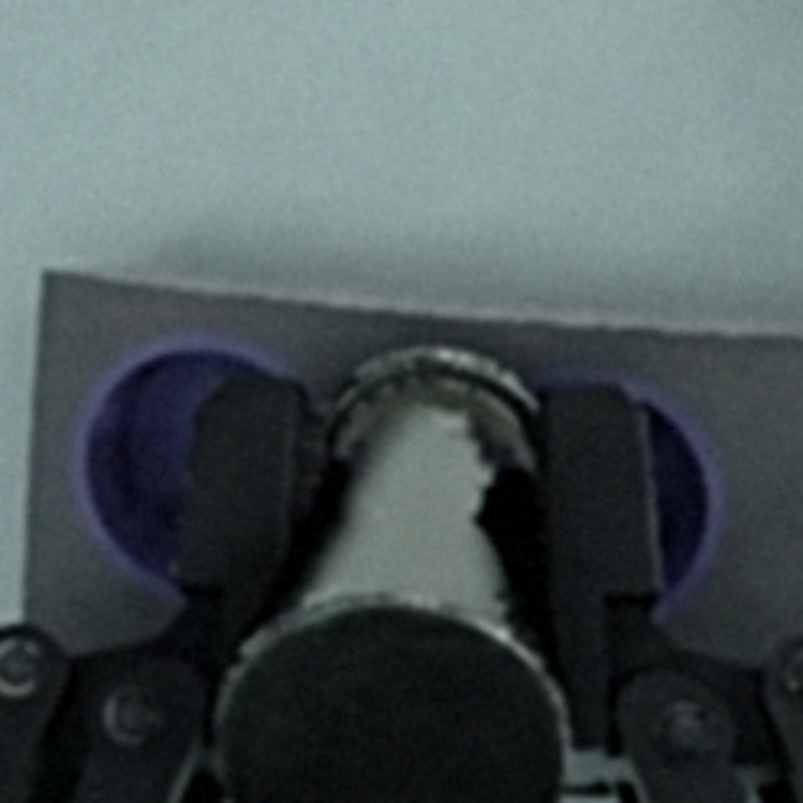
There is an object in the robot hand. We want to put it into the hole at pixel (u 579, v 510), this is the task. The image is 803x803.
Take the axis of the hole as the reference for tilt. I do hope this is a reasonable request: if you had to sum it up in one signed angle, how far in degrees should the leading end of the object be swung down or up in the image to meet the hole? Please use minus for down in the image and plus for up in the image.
-4°
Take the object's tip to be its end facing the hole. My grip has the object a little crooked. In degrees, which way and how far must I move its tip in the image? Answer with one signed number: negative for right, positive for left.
-3°
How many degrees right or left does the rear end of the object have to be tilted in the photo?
3° left.
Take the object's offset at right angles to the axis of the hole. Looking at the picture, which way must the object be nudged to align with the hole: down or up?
Down
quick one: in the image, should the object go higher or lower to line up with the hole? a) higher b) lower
b
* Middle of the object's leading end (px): (434, 470)
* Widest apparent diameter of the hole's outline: 256 px
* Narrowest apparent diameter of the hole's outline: 242 px
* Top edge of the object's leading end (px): (434, 346)
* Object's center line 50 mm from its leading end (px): (404, 659)
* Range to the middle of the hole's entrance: 14.3 cm
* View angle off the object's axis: 15°
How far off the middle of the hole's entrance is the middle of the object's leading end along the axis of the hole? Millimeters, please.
Unclear from nearly end-on: roughly 0 to 13 mm. A side view would help.
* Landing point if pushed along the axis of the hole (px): (440, 459)
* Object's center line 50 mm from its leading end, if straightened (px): (369, 606)
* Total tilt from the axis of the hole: 5°
